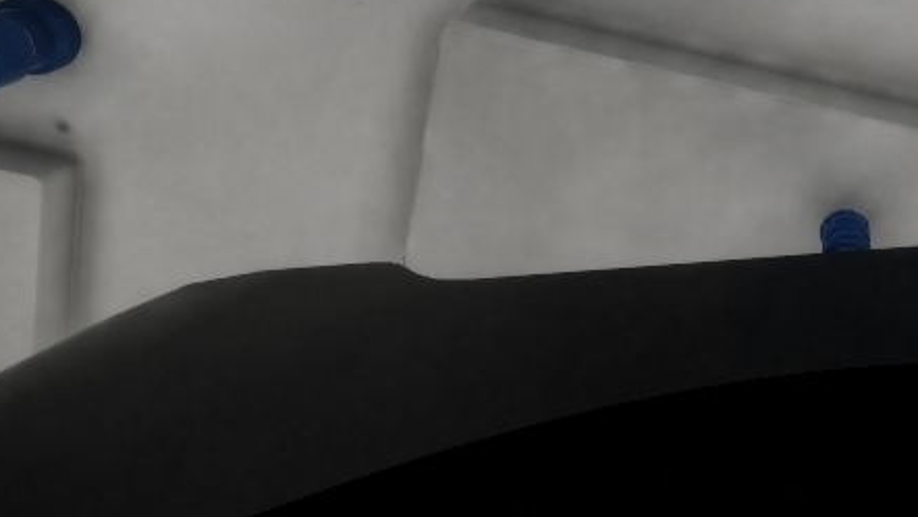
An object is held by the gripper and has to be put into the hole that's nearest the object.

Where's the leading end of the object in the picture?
[845, 228]

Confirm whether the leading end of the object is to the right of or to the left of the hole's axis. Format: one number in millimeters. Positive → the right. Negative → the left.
0.2

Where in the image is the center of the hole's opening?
[844, 232]

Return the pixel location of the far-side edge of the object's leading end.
[846, 249]

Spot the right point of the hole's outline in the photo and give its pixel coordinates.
[869, 231]

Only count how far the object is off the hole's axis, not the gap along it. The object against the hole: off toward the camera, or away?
toward the camera

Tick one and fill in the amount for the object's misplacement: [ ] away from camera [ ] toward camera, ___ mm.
Toward camera, 2.6 mm

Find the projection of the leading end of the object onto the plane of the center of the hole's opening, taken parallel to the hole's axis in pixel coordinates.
[845, 219]

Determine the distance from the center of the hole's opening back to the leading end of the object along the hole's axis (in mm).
3.1 mm

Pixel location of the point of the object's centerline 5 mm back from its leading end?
[846, 244]

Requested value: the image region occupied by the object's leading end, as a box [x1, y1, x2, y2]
[822, 208, 868, 249]
